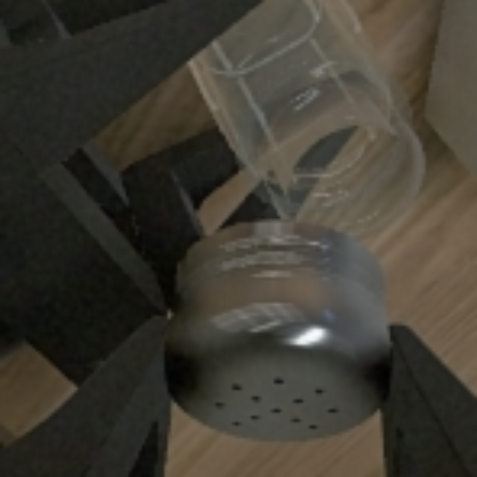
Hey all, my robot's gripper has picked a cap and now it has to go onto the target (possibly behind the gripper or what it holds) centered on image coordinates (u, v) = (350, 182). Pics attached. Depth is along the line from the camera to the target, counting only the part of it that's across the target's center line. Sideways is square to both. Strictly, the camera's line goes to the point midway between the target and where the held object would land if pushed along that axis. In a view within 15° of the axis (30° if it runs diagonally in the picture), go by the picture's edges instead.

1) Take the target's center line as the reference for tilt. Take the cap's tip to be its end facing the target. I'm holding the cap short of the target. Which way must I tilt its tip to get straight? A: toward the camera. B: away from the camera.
B
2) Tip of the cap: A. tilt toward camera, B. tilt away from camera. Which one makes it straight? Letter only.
B
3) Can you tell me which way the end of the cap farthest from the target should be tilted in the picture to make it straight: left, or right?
Right
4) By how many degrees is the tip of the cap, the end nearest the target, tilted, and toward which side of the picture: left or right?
19° to the right
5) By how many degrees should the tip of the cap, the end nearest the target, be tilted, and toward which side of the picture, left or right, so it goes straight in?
19° to the left
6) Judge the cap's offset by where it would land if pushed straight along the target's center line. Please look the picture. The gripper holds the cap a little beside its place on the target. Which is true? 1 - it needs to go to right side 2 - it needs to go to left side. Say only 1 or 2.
1
